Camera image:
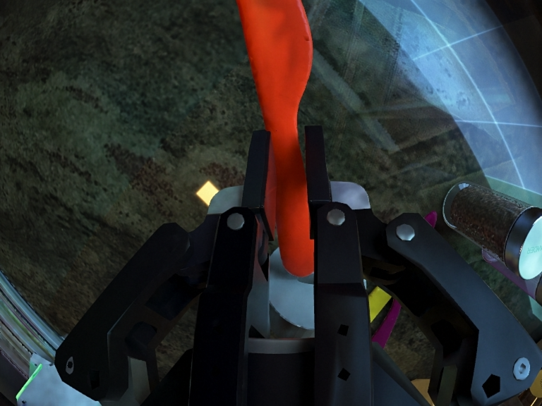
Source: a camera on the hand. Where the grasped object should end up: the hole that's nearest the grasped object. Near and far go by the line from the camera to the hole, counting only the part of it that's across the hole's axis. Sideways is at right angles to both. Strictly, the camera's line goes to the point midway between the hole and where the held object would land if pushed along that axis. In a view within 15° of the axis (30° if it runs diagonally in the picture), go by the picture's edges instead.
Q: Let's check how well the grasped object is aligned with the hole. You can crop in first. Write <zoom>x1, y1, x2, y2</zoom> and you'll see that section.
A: <zoom>200, 150, 380, 330</zoom>
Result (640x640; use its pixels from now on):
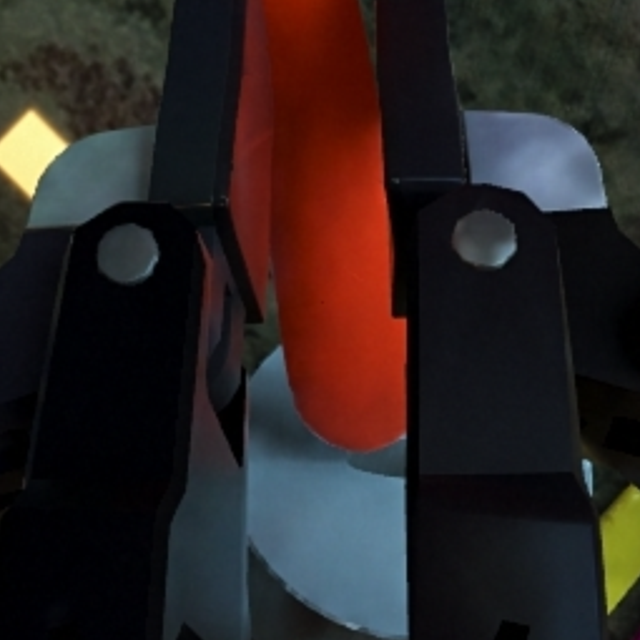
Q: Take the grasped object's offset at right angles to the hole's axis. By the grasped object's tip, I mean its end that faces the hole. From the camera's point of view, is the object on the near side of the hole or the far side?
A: The near side.
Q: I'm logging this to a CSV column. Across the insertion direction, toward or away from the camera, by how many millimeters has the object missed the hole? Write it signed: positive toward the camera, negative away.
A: 6
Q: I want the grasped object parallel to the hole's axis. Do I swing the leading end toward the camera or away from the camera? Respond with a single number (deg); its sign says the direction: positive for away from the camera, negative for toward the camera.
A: 5
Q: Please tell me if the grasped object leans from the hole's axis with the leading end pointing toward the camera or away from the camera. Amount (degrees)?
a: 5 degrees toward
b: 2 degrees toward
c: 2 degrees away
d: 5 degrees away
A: a
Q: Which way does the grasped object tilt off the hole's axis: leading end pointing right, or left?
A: right
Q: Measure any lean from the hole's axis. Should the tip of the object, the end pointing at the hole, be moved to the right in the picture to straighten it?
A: No
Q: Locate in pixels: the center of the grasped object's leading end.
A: (365, 448)
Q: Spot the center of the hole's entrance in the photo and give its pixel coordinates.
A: (415, 459)
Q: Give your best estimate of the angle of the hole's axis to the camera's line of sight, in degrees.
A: 30
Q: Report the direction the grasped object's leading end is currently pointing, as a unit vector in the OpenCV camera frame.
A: [0.15, 0.80, 0.58]
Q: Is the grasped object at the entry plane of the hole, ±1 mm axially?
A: no
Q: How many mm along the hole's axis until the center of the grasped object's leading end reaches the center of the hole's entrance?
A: 7 mm
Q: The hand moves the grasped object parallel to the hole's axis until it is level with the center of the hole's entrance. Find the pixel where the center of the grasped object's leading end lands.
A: (357, 469)
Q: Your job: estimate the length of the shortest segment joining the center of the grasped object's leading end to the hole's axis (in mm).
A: 10
